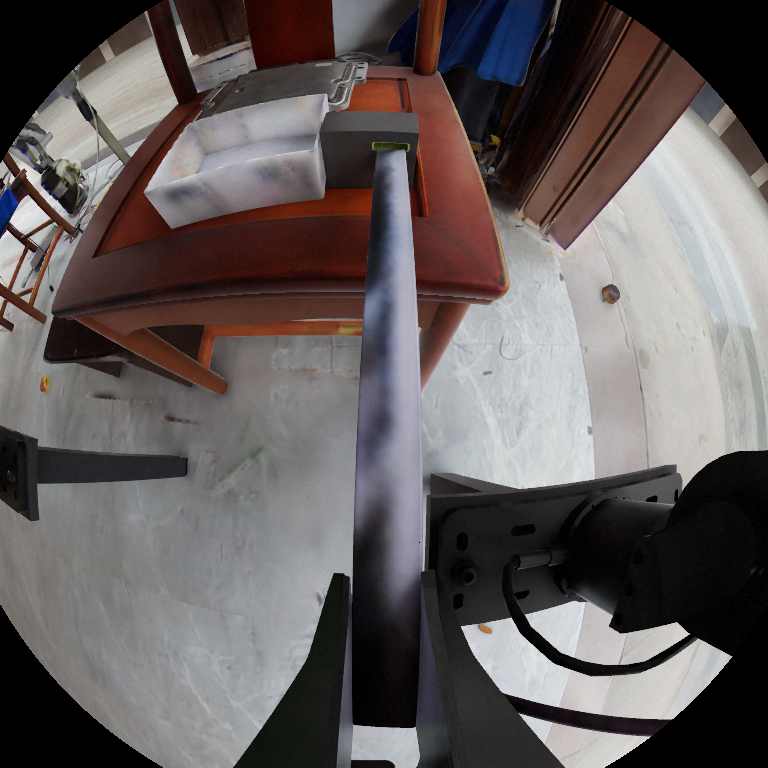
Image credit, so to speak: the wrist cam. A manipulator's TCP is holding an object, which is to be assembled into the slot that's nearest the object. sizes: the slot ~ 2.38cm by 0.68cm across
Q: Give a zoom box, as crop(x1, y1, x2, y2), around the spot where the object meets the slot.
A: crop(350, 130, 450, 230)
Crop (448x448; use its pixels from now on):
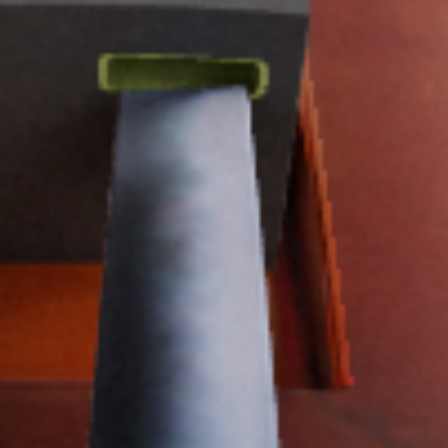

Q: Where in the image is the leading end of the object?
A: (183, 96)

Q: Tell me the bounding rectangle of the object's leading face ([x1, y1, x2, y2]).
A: [118, 86, 247, 108]

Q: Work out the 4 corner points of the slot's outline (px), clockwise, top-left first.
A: (106, 55), (261, 62), (258, 95), (105, 88)

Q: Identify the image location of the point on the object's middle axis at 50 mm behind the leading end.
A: (183, 236)

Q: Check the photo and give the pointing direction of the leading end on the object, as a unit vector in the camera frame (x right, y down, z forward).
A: [0.02, -0.92, 0.40]

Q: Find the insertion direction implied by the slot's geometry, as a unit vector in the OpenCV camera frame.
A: [0.02, -0.98, 0.21]

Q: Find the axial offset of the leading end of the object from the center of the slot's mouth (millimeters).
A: 1 mm

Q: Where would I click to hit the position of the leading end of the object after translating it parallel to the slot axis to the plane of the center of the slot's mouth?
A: (183, 92)

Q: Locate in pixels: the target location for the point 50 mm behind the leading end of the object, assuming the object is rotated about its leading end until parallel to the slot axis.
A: (179, 293)

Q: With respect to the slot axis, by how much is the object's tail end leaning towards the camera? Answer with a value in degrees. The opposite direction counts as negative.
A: 11

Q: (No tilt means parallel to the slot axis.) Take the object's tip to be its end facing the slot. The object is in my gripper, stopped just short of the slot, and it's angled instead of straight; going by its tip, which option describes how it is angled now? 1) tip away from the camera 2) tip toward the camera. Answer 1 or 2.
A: 1

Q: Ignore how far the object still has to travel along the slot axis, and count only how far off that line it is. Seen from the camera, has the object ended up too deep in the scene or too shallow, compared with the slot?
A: Too deep

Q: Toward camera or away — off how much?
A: 4 mm away from the camera.
